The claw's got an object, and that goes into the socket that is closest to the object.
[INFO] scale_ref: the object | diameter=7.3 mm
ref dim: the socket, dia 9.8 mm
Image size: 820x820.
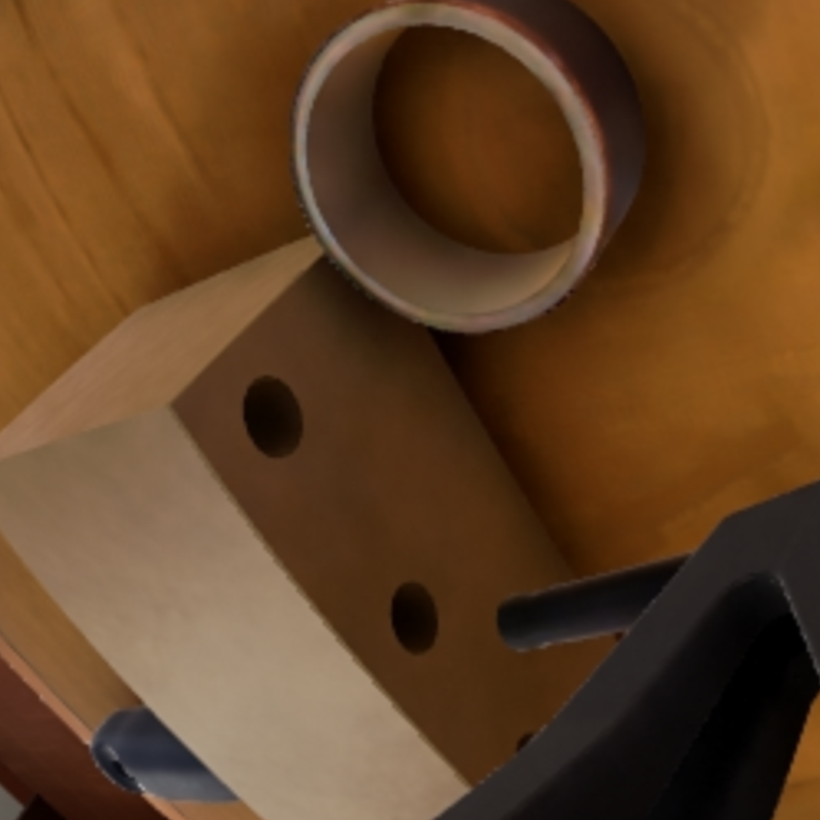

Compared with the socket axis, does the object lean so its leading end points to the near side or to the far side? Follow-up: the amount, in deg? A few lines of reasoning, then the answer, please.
Leading end at [513, 624]
20 mm back along its center line: [635, 596]
If it were straight, that would be at [655, 606]
The difference has a component of 14.9 px to the near side
At about 3.7 px/mm, that's 14.9 / 3.7 = 4.0 mm
Its tail end leans asin(4.0 / 20) = 12° that way, so its leading end points to the far side
So: 12 degrees to the far side
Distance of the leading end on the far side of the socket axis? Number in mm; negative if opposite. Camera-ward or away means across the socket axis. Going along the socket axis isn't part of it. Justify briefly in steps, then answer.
Leading end at [513, 624], socket at [415, 617]
Gap along the axis ≈ 14.1 mm
Pushed straight in, it lands at [428, 632]
Its miss has a component of 11.2 px to the far side
Scale that way ≈ 4.63 px/mm
Offset = 11.2 / 4.63 = 2.4 mm
So: 2.4
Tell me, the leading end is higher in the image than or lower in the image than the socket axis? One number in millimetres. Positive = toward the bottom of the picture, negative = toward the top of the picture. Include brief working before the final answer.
Leading end at [513, 624], socket at [415, 617]
Gap along the axis ≈ 14.1 mm
Pushed straight in, it lands at [428, 632]
Its miss has a component of 15.6 px toward the bottom of the picture
Scale that way ≈ 7.42 px/mm
Offset = 15.6 / 7.42 = 2.1 mm
So: 2.1
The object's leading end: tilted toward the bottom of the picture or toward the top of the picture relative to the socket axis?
Down
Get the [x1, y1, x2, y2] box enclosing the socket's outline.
[390, 581, 437, 654]
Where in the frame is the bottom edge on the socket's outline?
[419, 654]
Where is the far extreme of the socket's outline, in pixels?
[437, 615]
